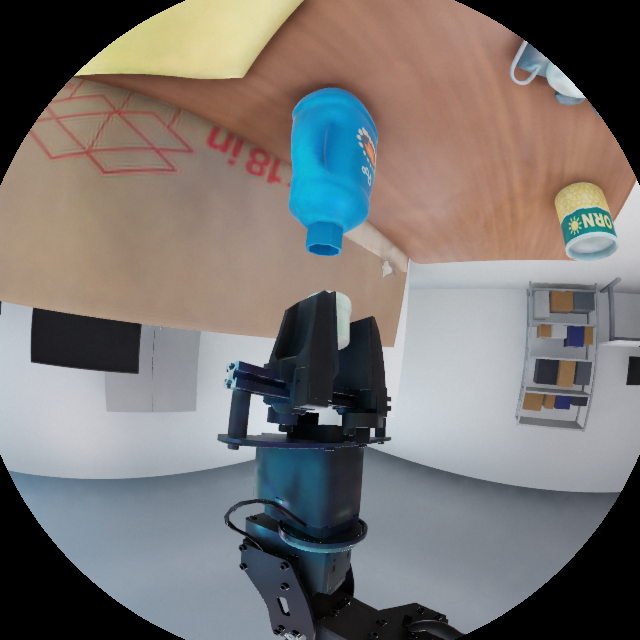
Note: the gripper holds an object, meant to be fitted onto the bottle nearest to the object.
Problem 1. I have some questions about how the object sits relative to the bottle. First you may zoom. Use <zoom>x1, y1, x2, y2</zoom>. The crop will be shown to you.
<zoom>280, 220, 390, 330</zoom>
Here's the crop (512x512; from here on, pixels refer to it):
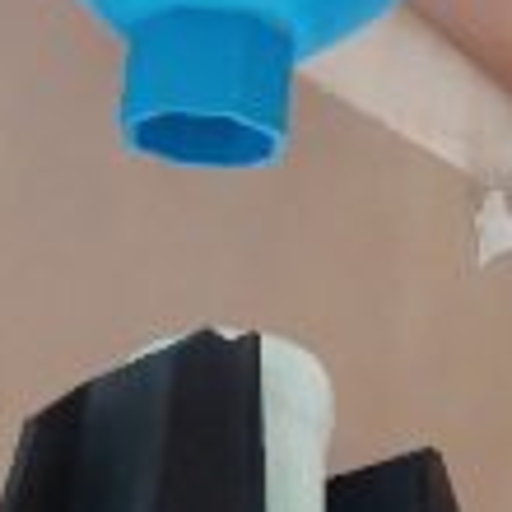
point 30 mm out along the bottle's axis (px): (174, 391)
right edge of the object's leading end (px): (328, 392)
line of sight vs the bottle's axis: 70°
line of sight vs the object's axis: 57°
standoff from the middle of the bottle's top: 28.9 mm
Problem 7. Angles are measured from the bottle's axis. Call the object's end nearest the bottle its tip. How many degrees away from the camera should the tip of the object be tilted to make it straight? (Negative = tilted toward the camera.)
-26°
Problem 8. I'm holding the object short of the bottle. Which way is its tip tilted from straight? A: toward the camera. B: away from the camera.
B
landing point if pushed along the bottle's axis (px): (244, 156)
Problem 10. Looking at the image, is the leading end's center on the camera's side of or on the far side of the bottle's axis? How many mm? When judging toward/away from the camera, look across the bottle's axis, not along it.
4.1 mm to the far side
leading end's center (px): (218, 391)
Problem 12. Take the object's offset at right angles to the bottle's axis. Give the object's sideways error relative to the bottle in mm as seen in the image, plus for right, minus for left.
+5.1 mm
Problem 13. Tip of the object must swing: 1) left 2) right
2
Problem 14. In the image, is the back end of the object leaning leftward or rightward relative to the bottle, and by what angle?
Rightward, 7°
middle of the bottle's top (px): (203, 140)
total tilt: 27°
